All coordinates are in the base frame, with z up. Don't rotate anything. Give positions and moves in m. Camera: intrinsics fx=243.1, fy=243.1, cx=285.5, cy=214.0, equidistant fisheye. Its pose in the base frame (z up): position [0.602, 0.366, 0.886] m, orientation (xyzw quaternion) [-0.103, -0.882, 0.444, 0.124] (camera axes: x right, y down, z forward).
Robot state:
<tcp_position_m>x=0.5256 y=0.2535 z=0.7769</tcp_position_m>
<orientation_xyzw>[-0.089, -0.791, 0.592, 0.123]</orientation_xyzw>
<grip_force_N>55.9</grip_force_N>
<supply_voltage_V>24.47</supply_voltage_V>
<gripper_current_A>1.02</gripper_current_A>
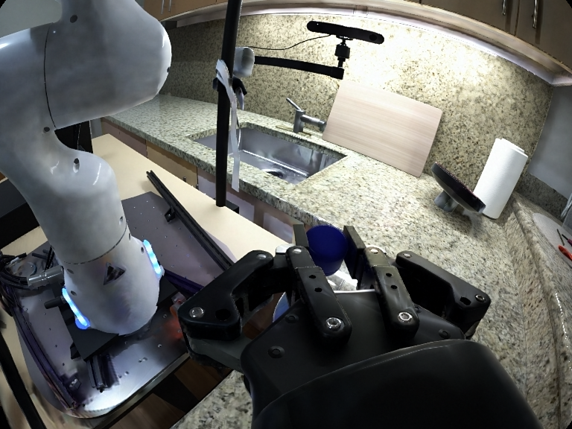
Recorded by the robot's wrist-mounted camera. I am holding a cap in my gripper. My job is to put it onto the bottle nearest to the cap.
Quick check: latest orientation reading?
[-0.089, -0.791, 0.592, 0.123]
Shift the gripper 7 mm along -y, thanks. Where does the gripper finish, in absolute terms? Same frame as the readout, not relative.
x=0.5256 y=0.2465 z=0.7769
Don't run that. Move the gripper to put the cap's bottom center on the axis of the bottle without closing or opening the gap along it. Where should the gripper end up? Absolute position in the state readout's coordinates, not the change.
x=0.5187 y=0.2607 z=0.7769
